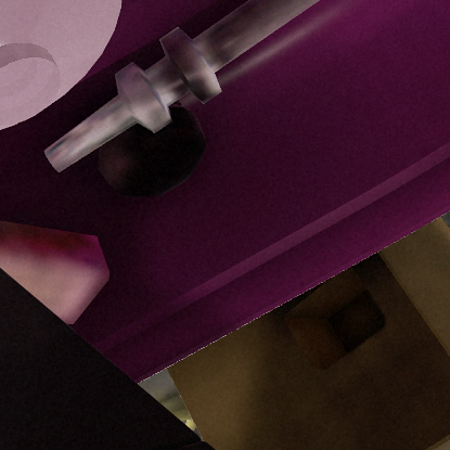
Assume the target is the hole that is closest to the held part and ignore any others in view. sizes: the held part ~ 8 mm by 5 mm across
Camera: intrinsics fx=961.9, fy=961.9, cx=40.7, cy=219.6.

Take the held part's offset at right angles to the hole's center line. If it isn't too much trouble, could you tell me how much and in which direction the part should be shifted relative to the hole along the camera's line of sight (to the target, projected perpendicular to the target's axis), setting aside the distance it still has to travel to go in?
2.4 mm away from the camera
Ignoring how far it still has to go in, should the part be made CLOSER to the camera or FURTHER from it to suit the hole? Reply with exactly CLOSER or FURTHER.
FURTHER
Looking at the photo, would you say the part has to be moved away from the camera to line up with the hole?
Yes
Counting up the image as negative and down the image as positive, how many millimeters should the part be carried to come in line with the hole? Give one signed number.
+2.2 mm
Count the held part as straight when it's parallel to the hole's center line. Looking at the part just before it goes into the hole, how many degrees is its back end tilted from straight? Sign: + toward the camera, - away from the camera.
-13.6°
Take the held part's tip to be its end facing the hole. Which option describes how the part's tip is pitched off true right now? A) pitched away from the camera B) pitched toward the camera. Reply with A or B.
B
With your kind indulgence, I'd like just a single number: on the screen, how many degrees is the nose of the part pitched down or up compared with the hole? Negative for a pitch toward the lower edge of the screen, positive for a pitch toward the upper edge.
-2.6°
